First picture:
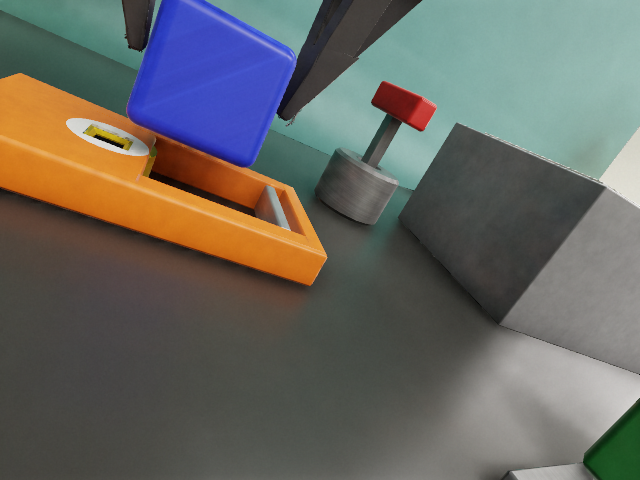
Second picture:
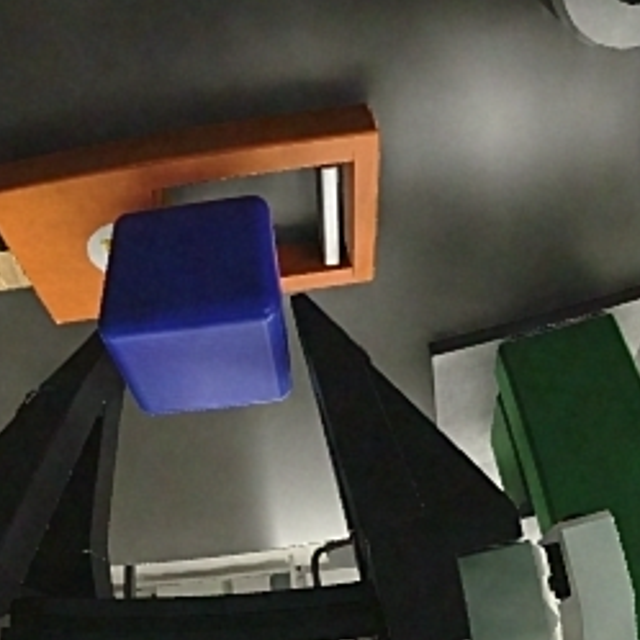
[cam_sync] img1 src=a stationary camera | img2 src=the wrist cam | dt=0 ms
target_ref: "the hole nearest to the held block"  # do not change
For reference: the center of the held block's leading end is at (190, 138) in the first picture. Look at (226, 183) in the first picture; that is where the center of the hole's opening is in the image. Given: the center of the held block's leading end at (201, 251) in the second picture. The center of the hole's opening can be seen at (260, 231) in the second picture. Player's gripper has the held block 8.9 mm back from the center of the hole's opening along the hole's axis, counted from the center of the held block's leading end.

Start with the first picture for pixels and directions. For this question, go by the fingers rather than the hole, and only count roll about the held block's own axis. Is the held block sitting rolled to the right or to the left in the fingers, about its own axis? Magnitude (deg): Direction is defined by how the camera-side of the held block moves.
Left, 1.5°

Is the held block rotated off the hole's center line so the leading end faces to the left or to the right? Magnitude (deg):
Right, 1.0°

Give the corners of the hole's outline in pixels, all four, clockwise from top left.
(155, 135), (284, 189), (305, 235), (139, 174)

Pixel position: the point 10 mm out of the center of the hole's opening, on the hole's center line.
(237, 158)

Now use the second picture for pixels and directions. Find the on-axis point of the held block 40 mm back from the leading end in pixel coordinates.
(201, 370)

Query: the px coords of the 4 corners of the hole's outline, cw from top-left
(150, 190), (353, 161), (352, 267), (184, 290)

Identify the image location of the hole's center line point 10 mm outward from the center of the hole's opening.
(263, 257)

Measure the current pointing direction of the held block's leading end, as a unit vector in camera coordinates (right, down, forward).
[-0.06, -0.73, 0.68]

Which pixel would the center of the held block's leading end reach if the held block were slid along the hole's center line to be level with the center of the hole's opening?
(200, 228)

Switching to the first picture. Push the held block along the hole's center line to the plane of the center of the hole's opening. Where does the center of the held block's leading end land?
(181, 160)
